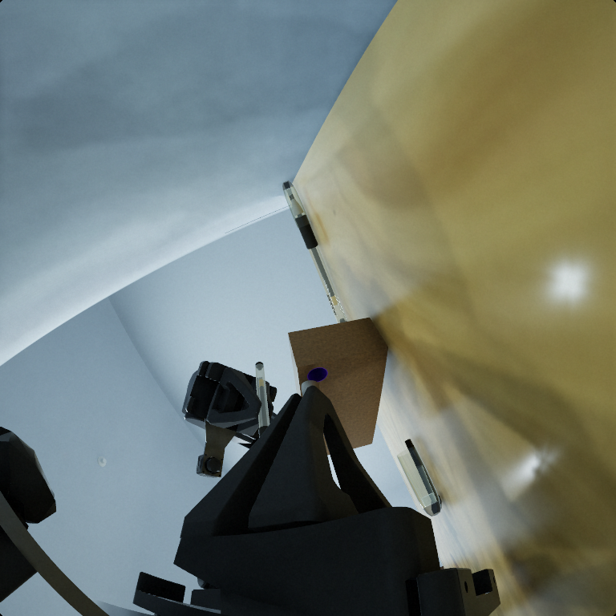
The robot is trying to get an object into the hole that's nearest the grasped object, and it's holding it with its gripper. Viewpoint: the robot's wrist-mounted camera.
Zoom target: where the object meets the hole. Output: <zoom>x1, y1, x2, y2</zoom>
<zoom>260, 320, 360, 420</zoom>
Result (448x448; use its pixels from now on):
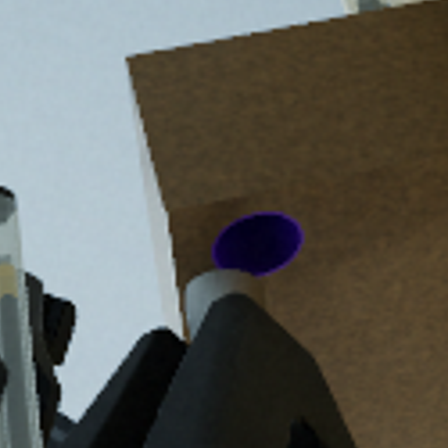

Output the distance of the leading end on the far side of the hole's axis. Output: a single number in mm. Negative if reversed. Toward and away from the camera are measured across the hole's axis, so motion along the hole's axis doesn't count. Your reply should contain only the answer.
4.0
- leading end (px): (225, 293)
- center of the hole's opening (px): (257, 245)

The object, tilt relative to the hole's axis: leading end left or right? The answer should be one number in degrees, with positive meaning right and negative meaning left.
11

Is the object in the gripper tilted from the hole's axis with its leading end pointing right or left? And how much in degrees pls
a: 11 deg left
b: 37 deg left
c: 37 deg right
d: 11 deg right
d
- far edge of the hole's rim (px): (265, 272)
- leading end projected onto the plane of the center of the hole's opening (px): (222, 281)
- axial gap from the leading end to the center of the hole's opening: 1.7 mm
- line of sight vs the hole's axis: 48 deg
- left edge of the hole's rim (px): (215, 258)
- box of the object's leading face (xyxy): [185, 269, 266, 315]
